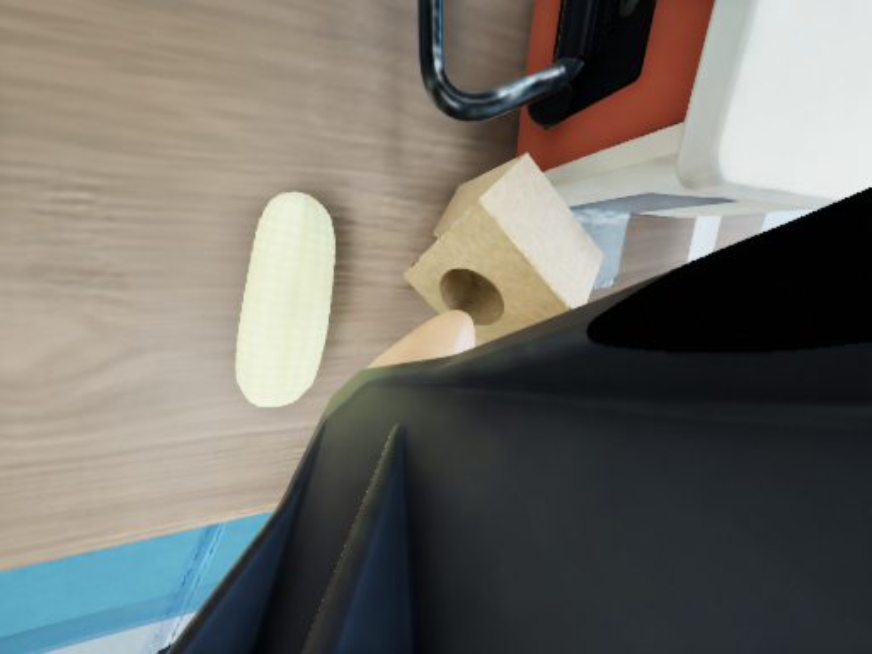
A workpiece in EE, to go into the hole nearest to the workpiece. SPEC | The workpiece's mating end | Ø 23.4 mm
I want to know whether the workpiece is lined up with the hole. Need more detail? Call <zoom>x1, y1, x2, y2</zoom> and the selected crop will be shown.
<zoom>380, 190, 570, 380</zoom>
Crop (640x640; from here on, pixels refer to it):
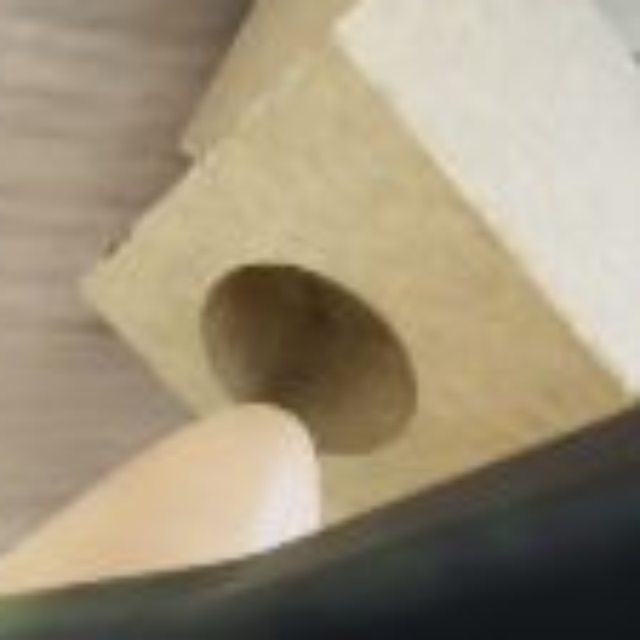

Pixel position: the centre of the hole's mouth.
(303, 366)

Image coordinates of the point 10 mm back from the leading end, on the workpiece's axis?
(229, 504)

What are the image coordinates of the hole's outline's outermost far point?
(260, 426)

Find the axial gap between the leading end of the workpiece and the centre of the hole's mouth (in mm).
11.1

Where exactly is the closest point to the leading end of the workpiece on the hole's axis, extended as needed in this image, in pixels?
(250, 438)

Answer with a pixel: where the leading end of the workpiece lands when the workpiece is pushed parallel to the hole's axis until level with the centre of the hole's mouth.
(334, 343)

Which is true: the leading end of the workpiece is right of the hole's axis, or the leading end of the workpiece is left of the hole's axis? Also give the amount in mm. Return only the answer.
1.2 mm right

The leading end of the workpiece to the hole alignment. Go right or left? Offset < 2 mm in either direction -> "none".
none

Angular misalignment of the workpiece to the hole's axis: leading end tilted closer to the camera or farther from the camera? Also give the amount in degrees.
9° closer

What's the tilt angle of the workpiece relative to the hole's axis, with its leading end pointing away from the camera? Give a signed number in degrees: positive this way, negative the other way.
-9

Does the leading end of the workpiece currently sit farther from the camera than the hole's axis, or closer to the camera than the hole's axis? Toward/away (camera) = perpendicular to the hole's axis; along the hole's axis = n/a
Closer

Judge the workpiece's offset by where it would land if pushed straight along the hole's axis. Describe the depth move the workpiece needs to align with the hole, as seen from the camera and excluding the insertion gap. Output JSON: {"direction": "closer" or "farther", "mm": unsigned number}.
{"direction": "farther", "mm": 5.3}

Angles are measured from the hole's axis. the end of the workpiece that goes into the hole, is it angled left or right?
left

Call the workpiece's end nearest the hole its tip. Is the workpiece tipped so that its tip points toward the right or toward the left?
Its tip points toward the left.
